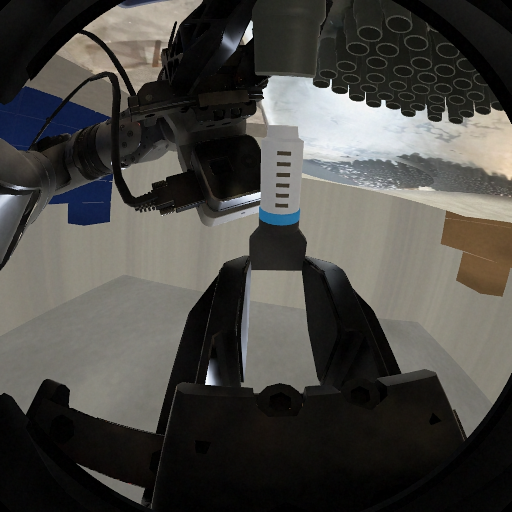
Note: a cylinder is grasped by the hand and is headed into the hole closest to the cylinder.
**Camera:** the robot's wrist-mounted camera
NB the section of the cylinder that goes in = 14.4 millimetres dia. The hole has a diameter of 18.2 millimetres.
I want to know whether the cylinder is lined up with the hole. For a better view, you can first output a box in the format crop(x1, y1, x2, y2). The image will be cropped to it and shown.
crop(130, 30, 380, 280)
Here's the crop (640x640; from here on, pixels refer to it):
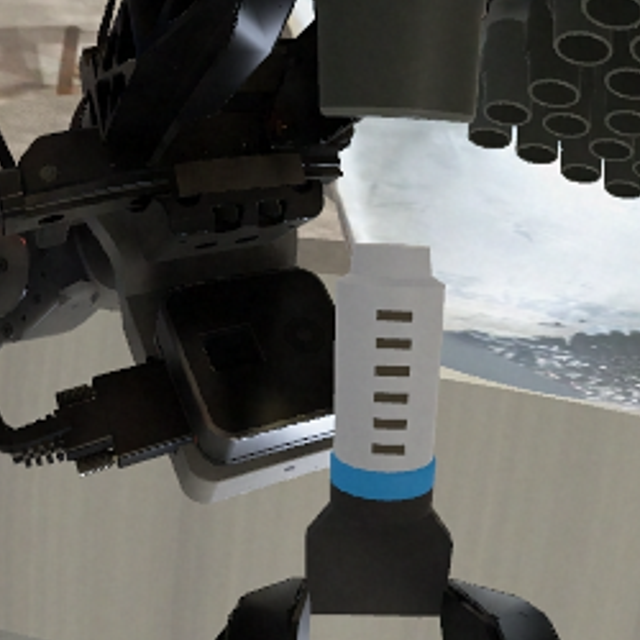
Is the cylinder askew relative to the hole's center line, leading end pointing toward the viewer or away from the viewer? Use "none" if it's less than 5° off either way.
away
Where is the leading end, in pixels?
(392, 245)
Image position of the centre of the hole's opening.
(397, 116)
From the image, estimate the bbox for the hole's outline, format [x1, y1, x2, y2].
[329, 114, 466, 121]
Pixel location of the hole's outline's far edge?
(397, 117)
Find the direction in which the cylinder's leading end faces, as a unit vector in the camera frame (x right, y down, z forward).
[0.00, -0.84, -0.55]
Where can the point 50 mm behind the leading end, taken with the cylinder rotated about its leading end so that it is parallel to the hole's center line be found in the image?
(376, 541)
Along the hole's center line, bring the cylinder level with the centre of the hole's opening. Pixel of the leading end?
(396, 115)
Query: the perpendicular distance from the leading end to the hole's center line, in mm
8 mm
